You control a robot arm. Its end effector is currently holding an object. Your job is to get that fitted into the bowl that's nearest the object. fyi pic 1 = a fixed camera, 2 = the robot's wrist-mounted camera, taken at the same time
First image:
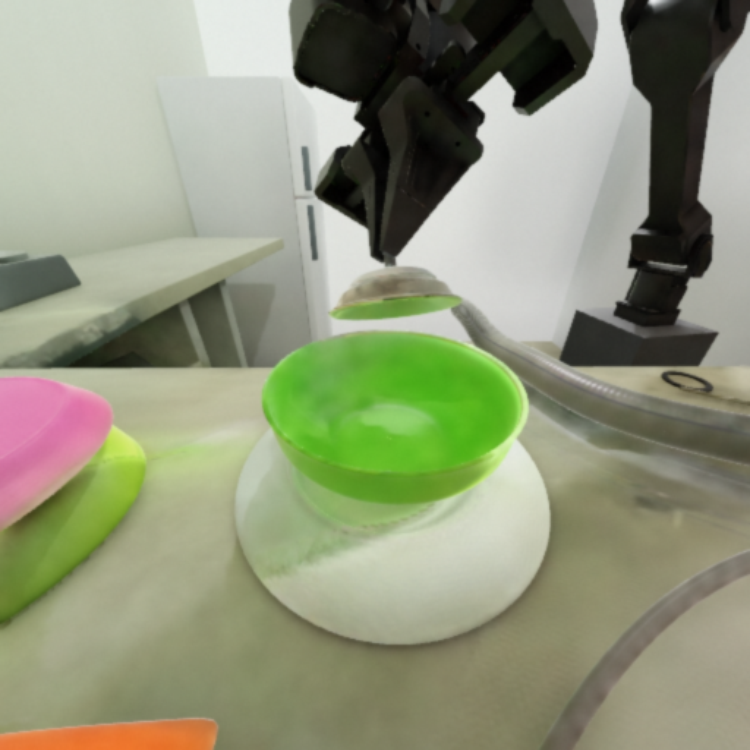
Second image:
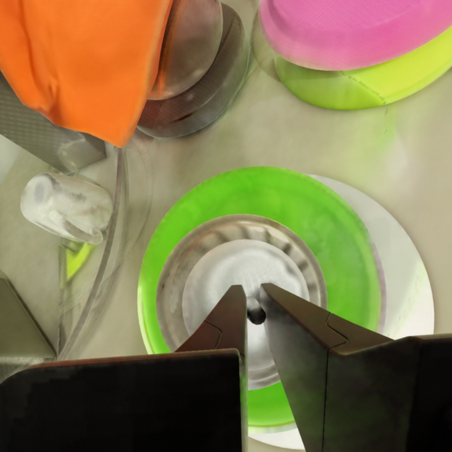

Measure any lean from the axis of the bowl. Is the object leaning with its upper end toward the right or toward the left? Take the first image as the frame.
Its upper end is leaning toward the left.

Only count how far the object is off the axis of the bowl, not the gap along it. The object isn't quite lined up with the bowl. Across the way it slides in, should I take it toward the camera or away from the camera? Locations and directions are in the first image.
toward

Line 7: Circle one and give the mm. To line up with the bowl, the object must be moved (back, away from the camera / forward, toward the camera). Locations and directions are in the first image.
Forward, toward the camera, 17.7 mm

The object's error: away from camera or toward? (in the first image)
Away from the camera.

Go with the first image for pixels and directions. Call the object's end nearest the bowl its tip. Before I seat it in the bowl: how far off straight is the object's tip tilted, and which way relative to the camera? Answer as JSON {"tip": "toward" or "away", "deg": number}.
{"tip": "toward", "deg": 26}

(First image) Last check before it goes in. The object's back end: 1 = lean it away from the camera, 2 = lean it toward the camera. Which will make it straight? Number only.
2
